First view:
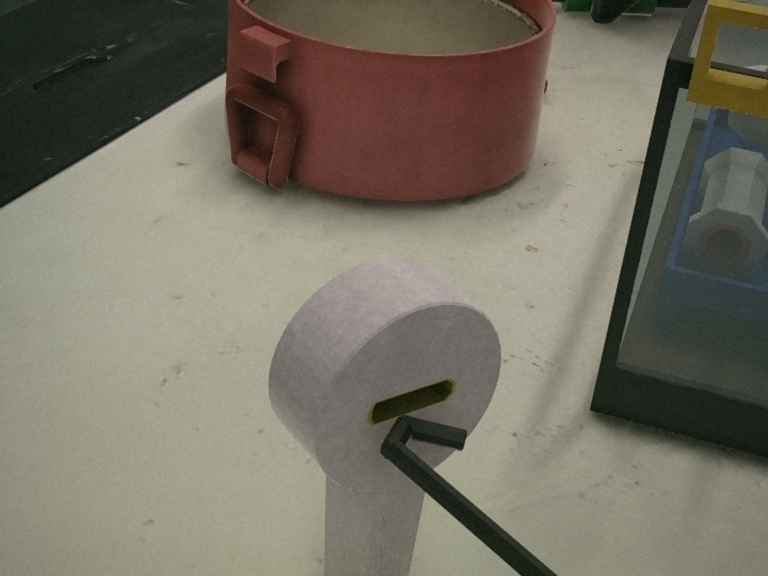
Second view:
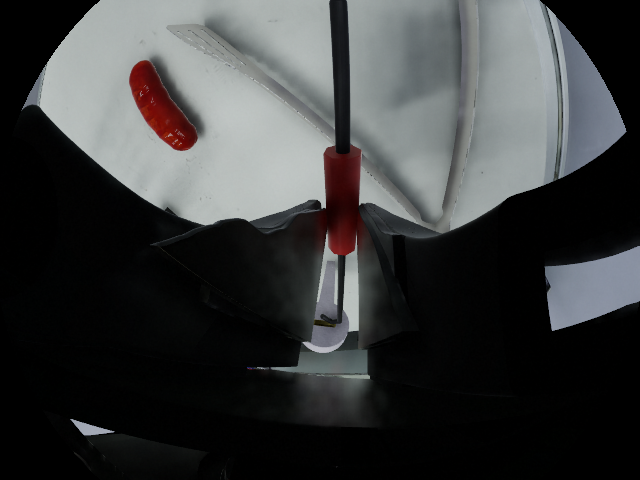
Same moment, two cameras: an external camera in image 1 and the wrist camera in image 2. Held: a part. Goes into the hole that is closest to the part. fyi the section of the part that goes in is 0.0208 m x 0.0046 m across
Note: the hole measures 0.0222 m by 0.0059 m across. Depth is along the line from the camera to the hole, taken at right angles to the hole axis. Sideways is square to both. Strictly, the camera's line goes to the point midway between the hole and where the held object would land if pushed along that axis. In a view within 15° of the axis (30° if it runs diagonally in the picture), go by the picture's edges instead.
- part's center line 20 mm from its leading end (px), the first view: (457, 471)
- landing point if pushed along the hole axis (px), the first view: (386, 410)
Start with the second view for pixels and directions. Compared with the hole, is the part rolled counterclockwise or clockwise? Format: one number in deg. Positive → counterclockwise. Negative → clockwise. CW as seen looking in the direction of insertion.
-6
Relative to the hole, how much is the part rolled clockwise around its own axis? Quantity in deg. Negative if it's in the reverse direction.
6
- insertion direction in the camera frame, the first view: [-0.55, -0.48, 0.68]
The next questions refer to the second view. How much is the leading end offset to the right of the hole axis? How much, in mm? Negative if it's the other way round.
7.2
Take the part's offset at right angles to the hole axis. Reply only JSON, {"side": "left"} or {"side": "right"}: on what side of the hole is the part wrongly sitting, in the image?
{"side": "right"}
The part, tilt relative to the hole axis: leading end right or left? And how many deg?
6° right
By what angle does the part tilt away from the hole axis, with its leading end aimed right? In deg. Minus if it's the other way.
6
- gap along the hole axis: 4.3 mm
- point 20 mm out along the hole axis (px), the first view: (465, 451)
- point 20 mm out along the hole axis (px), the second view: (325, 315)
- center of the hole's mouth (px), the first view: (412, 401)
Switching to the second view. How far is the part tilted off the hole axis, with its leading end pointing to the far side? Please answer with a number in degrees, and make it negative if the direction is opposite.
0
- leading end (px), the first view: (397, 421)
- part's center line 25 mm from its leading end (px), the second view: (331, 311)
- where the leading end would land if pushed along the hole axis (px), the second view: (331, 324)
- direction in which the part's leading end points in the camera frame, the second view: [0.06, 0.69, 0.72]
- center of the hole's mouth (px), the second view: (324, 323)
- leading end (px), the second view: (331, 322)
